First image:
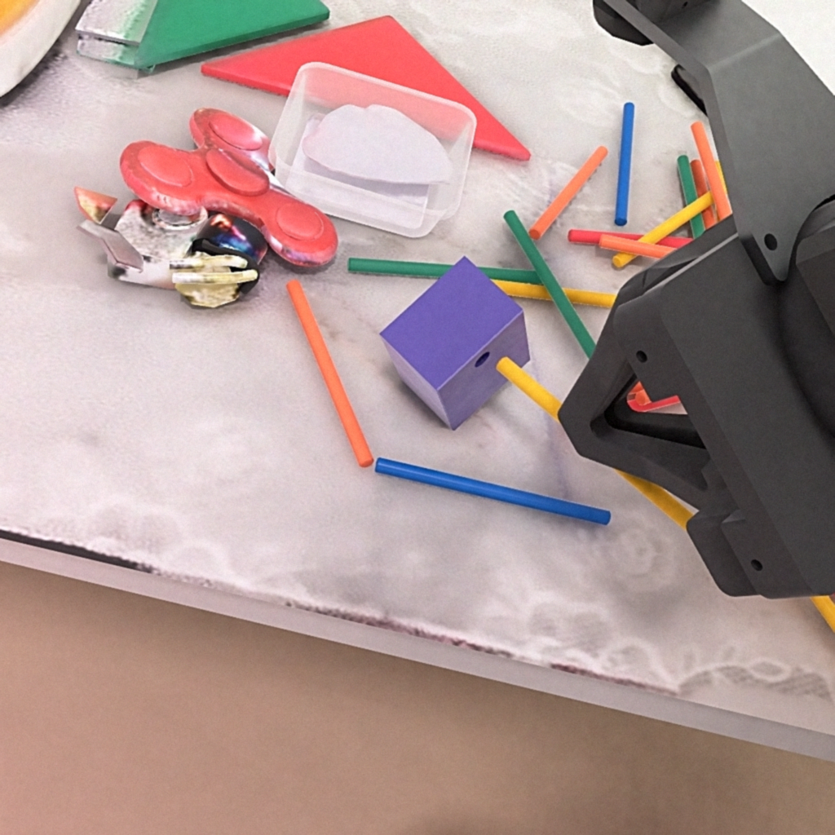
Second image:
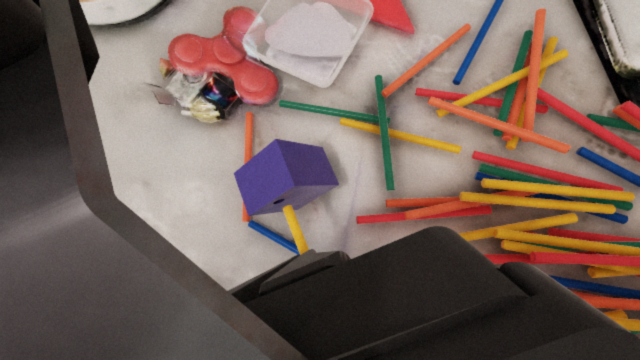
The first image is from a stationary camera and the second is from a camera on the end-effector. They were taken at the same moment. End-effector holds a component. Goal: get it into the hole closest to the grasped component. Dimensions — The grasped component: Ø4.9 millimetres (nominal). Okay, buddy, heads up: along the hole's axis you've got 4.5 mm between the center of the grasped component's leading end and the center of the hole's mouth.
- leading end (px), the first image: (501, 362)
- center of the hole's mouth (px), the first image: (482, 359)
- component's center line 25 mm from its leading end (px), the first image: (563, 415)
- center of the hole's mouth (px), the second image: (278, 201)
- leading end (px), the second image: (286, 206)
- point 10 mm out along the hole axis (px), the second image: (285, 219)
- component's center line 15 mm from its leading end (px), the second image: (297, 234)
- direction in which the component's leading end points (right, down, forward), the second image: [-0.38, -0.86, 0.33]
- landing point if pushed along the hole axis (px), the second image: (283, 198)
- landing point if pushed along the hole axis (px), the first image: (490, 352)
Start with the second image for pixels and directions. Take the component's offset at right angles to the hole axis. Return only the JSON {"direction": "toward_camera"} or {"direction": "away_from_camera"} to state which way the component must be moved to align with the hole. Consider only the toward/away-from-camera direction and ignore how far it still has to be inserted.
{"direction": "away_from_camera"}
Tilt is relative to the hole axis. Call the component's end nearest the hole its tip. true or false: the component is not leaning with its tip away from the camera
false
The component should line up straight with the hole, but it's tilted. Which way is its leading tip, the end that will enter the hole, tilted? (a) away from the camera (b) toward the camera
a
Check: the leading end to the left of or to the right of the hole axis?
right
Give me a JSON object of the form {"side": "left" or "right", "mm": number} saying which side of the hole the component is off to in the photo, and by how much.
{"side": "right", "mm": 2.7}
